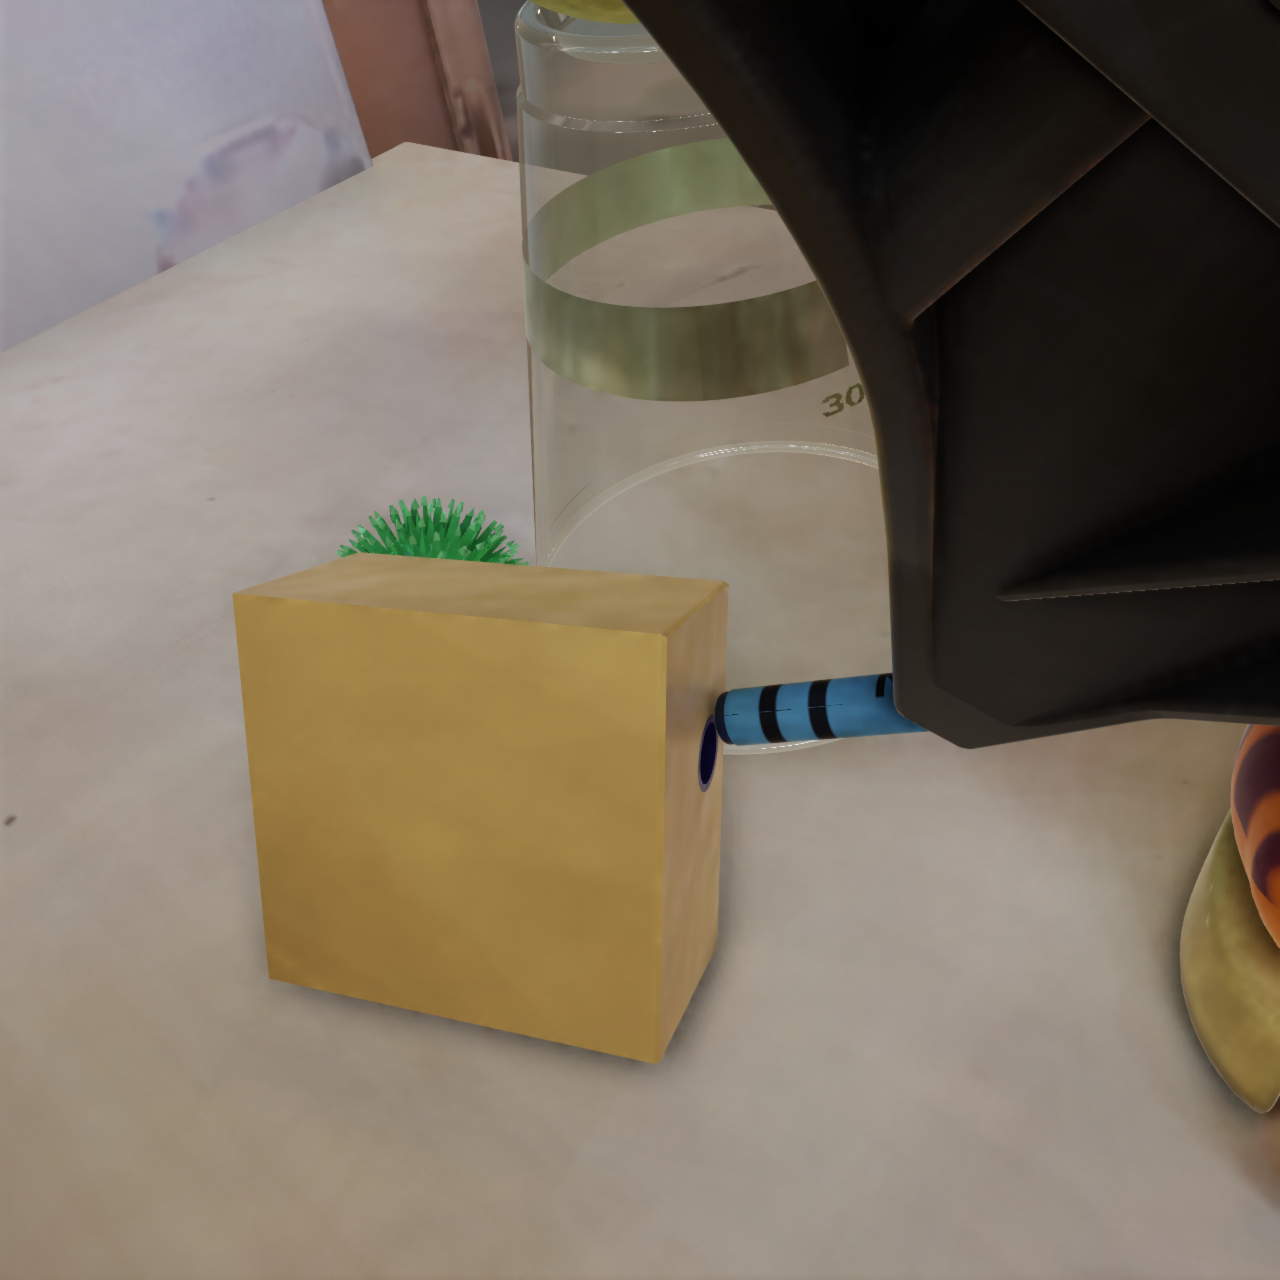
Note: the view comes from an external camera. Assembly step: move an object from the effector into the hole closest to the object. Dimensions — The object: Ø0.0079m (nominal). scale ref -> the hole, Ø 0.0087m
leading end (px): (724, 718)
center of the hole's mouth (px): (708, 753)
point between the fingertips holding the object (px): (931, 692)
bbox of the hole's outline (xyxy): [700, 721, 716, 784]
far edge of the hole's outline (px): (715, 753)
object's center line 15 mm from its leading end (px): (826, 709)
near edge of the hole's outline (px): (701, 752)
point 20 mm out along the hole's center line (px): (854, 771)
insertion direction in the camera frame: [-0.95, -0.09, 0.30]
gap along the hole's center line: 1.5 mm
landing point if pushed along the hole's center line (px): (714, 717)

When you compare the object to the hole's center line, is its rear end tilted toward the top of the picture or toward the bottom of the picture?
up

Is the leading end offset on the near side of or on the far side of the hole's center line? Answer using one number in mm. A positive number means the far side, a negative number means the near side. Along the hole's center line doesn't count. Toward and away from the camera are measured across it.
+1.2

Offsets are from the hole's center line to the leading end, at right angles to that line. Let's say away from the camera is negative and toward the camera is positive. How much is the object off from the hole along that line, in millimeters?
-1.2 mm

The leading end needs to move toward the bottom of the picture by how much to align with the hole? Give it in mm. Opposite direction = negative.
+5.1

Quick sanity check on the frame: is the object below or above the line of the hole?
Above

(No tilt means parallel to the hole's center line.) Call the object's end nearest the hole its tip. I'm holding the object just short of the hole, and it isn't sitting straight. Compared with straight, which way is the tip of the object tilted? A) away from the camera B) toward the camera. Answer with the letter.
A

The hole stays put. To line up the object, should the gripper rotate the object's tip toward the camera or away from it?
Rotate the tip 14° toward the camera.
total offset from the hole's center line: 5.2 mm
